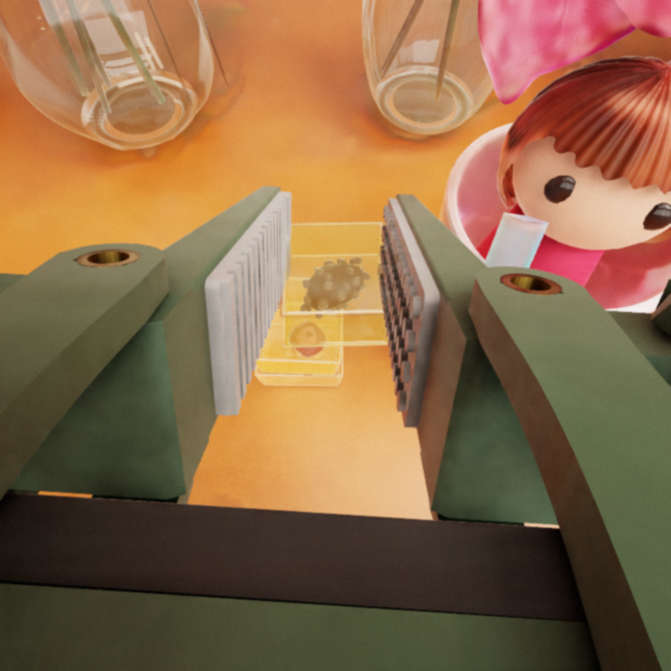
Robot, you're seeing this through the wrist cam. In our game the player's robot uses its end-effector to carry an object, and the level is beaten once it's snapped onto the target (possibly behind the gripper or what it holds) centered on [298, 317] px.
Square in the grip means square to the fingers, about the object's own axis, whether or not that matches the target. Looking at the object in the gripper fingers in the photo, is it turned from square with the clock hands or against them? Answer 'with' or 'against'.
against
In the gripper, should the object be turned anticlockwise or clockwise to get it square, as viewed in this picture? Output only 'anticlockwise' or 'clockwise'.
clockwise
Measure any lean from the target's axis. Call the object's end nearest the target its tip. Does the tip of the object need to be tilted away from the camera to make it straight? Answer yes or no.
yes
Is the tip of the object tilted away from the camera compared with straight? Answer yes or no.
no
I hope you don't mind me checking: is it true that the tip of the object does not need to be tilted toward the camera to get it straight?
Yes
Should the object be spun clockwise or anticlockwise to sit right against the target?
clockwise
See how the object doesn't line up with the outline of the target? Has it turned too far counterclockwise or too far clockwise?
counterclockwise
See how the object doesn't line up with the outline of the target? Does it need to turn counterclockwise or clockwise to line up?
clockwise
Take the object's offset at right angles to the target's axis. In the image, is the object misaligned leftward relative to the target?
No
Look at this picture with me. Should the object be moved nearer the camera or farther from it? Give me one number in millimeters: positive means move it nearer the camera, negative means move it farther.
-5.1 mm
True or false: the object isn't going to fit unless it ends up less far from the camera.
False
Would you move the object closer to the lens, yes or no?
No
